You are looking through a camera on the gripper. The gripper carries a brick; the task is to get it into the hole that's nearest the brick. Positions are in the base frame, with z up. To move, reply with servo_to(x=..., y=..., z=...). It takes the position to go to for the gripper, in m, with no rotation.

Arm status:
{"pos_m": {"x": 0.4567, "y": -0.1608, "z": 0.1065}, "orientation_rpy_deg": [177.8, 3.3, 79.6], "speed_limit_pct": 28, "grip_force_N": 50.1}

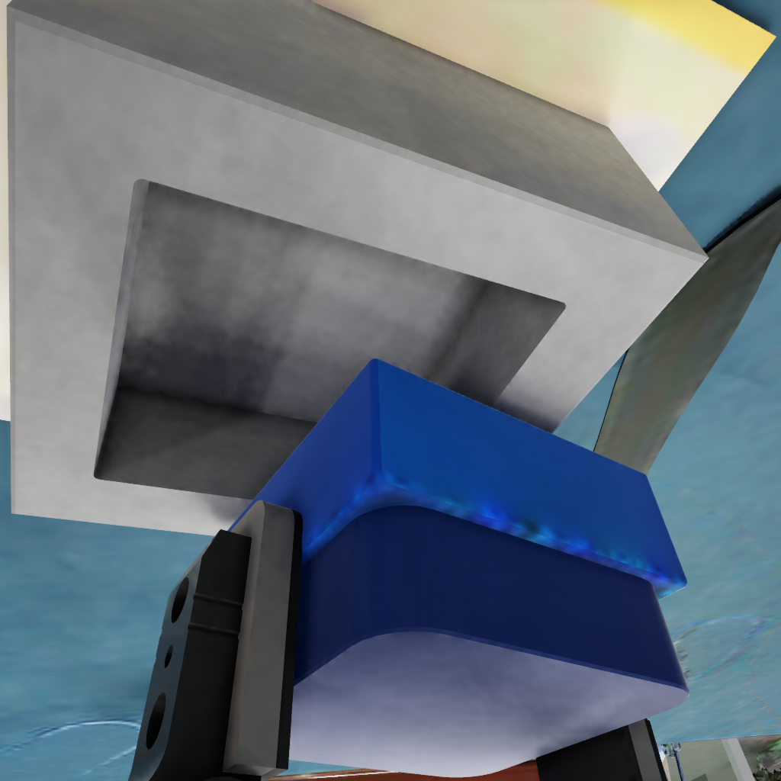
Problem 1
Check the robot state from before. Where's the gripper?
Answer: {"x": 0.4567, "y": -0.1608, "z": 0.1065}
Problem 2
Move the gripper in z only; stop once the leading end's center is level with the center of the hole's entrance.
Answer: servo_to(x=0.4567, y=-0.1608, z=0.1008)
